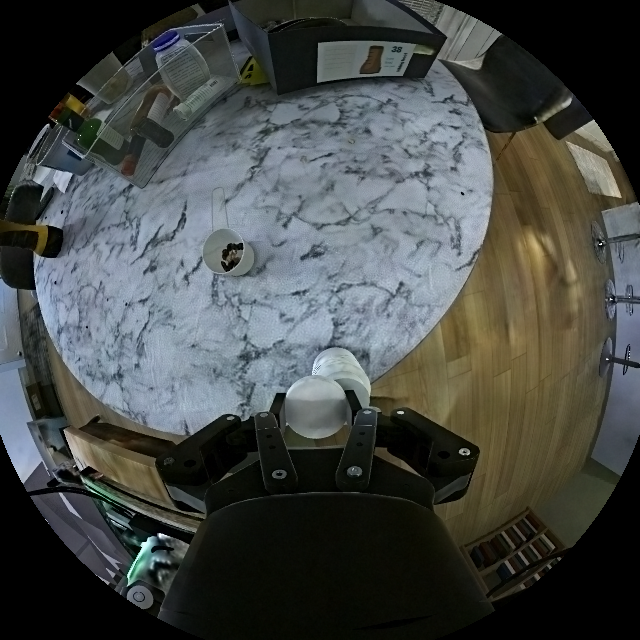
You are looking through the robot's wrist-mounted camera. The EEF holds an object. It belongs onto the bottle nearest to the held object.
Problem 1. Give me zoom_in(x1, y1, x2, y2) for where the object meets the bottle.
zoom_in(230, 260, 420, 450)
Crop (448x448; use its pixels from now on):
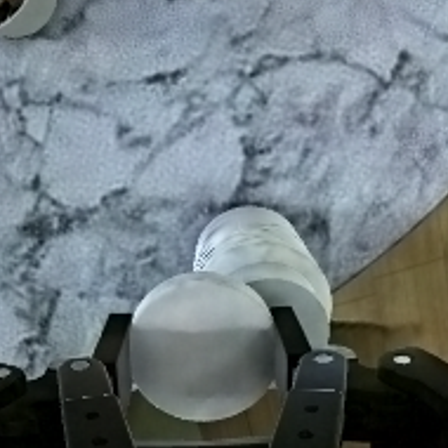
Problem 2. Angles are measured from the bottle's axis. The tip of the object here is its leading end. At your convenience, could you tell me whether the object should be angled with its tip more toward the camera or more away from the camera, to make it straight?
Toward
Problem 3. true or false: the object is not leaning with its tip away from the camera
false
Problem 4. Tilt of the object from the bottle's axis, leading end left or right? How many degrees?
Left, 1 degree
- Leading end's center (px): [202, 340]
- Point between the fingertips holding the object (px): [202, 337]
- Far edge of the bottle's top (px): [273, 389]
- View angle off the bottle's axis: 26 degrees
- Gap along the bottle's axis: 3 mm
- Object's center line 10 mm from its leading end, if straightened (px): [202, 354]
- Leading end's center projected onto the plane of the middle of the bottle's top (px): [202, 337]
